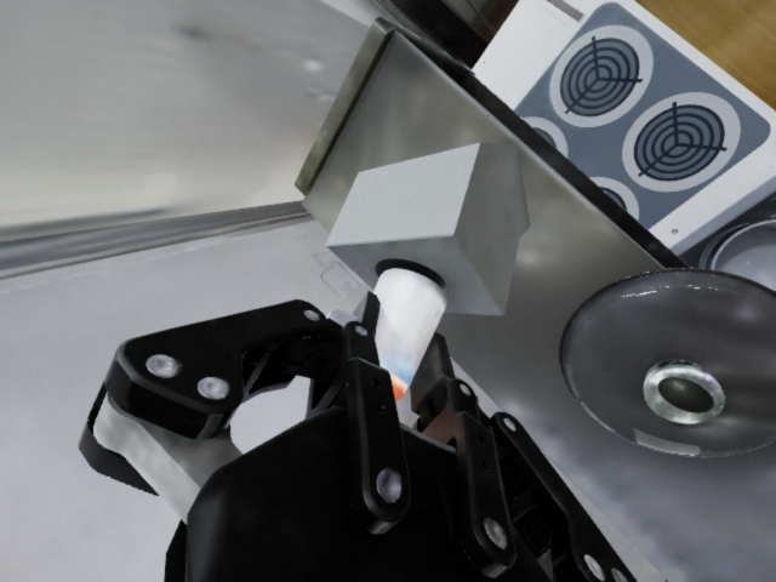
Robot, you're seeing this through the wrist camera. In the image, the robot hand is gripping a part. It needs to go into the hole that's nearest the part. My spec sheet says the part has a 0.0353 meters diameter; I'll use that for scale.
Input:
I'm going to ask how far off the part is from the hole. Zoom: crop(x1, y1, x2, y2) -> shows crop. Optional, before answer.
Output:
crop(330, 250, 500, 420)
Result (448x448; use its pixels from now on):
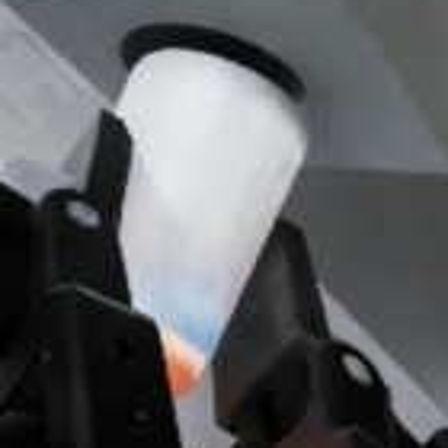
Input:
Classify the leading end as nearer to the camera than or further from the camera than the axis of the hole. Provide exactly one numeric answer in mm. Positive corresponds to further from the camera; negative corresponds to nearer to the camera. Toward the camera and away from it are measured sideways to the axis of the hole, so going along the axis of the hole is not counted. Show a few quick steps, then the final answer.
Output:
Leading end at x=222, y=103, hole at x=212, y=78
Gap along the axis ≈ 2.4 mm
Pushed straight in, it lands at x=225, y=91
Its miss has a component of 8.6 px further from the camera
Scale that way ≈ 2.33 px/mm
Offset = 8.6 / 2.33 = 3.7 mm
Final answer: 3.7
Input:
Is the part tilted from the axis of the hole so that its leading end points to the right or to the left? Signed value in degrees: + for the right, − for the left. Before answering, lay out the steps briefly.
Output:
Leading end at x=222, y=103
30 mm back along its center line: x=159, y=245
If it were straight, that would be at x=174, y=252
The difference has a component of 15.9 px to the left
At about 5.77 px/mm, that's 15.9 / 5.77 = 2.8 mm
Its rear end leans asin(2.8 / 30) = 5° that way, so its leading end points to the right
Final answer: 5
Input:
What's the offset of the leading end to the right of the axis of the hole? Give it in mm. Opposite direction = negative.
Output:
3.2
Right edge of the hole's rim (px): x=306, y=108
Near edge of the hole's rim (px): x=225, y=33
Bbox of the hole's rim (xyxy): [120, 23, 308, 125]
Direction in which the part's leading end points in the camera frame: [0.39, -0.83, 0.40]
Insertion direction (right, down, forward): [0.31, -0.87, 0.39]
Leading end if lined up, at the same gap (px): x=208, y=89
